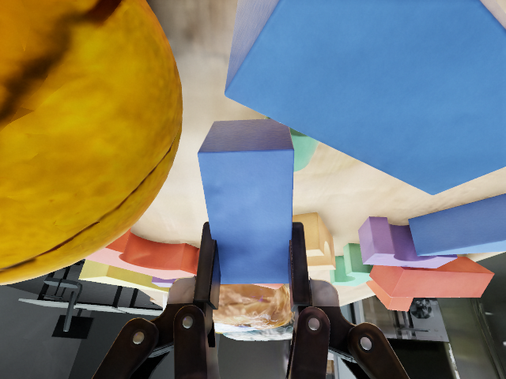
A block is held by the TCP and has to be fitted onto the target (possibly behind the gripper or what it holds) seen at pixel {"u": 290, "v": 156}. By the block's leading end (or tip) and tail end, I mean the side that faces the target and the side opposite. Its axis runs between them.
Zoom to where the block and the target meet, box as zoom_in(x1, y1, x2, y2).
zoom_in(130, 100, 350, 320)
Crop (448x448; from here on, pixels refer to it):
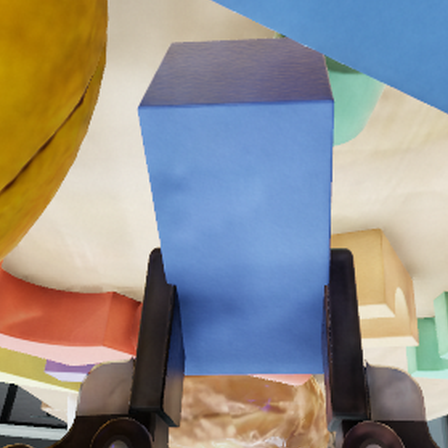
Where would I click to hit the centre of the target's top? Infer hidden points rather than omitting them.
x=327, y=114
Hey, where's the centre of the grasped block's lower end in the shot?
x=252, y=171
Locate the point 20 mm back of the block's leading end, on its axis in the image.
x=250, y=213
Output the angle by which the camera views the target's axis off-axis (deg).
52
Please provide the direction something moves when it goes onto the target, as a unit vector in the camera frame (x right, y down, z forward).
[0.06, -0.86, 0.51]
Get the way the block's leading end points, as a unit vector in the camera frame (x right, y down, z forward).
[0.04, -0.53, 0.85]
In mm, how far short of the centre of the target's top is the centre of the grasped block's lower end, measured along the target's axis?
21.9 mm
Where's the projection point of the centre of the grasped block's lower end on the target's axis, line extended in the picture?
x=328, y=177
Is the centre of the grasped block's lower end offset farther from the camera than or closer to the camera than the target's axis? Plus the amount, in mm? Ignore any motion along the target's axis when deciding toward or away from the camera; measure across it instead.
2.2 mm closer
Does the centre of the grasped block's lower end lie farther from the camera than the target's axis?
No
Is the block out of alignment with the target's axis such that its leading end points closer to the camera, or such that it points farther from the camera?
Farther
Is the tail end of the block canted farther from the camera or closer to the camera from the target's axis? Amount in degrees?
27° closer
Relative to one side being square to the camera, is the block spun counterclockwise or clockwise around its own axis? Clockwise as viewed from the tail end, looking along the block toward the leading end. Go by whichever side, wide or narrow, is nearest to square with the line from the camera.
Counterclockwise
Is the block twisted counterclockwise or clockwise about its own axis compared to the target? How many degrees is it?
10° counterclockwise
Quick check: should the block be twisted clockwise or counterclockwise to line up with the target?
clockwise
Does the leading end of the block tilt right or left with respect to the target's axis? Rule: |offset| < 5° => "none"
none
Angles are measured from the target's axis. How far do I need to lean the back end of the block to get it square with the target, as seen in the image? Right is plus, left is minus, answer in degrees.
-2°
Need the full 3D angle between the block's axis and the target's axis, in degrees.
28
